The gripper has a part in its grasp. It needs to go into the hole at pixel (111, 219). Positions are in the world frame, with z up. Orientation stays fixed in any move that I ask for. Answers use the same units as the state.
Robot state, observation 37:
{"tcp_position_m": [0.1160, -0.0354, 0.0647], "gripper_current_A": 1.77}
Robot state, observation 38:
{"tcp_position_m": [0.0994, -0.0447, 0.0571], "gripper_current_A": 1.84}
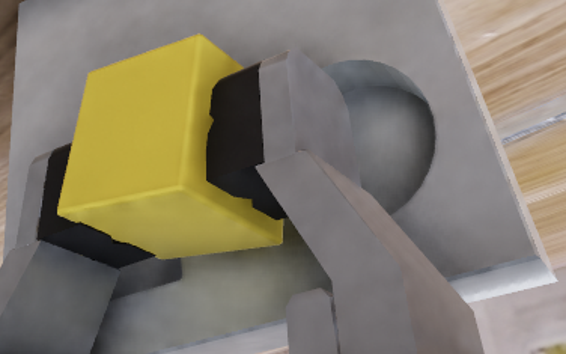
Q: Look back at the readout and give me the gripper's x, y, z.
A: [0.0994, -0.0447, 0.0571]
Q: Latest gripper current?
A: 1.84 A
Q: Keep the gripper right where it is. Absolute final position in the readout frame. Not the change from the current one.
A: [0.0994, -0.0447, 0.0571]
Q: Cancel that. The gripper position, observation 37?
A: [0.1160, -0.0354, 0.0647]
